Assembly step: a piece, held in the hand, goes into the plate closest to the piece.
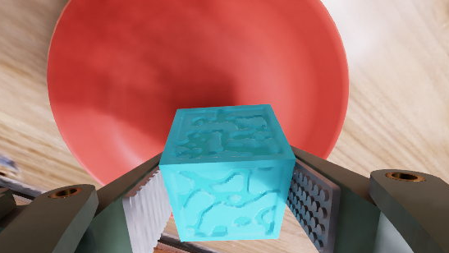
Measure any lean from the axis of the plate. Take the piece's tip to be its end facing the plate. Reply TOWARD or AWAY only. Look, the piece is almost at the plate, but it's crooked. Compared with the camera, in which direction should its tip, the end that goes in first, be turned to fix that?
TOWARD

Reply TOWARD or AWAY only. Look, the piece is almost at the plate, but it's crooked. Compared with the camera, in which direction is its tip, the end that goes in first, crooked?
AWAY

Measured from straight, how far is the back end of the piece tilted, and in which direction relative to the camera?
3°, toward the camera

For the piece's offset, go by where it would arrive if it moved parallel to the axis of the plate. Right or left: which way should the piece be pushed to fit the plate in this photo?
It should be pushed to the left.
